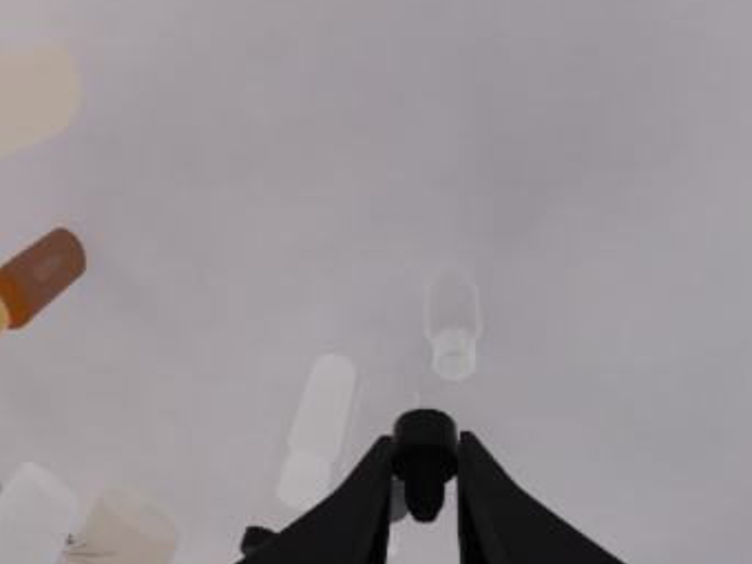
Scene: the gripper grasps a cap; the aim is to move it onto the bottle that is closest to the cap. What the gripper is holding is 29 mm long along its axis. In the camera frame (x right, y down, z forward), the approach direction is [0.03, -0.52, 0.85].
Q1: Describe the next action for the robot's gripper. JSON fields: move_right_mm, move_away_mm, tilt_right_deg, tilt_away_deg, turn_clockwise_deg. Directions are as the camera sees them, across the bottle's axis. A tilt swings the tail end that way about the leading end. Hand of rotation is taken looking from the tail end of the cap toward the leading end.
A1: {"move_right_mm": 8.7, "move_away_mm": -7.2, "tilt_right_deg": -1, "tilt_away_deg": 3, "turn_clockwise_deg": 0}
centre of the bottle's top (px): [454, 363]
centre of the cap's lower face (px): [424, 431]
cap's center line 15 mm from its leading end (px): [424, 472]
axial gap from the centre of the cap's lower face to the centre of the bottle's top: 21.6 mm
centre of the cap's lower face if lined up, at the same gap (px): [456, 414]
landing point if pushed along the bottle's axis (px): [426, 381]
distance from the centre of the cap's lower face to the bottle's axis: 11.3 mm
